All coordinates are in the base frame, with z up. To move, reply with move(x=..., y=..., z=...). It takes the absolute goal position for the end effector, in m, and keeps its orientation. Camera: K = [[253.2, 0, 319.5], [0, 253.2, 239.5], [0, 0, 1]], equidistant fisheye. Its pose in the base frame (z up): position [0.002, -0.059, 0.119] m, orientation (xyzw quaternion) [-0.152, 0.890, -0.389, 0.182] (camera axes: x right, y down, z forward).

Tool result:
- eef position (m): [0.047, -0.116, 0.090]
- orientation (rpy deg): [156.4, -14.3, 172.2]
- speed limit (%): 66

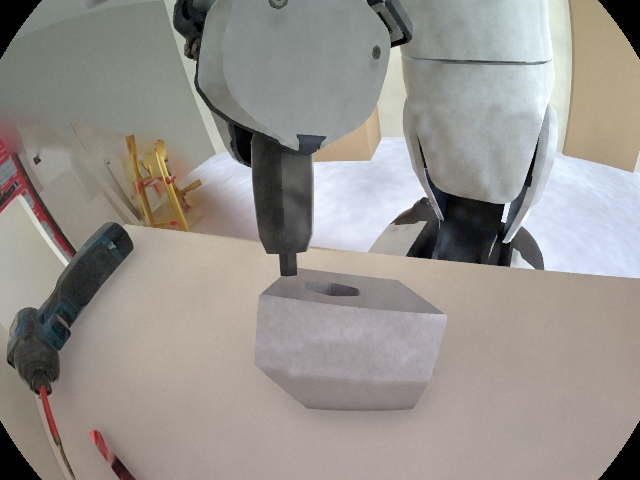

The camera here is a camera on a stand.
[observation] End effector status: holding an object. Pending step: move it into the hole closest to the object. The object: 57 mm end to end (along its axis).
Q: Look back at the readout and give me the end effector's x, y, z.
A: [0.047, -0.116, 0.090]

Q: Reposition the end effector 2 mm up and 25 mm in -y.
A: move(x=0.047, y=-0.141, z=0.092)
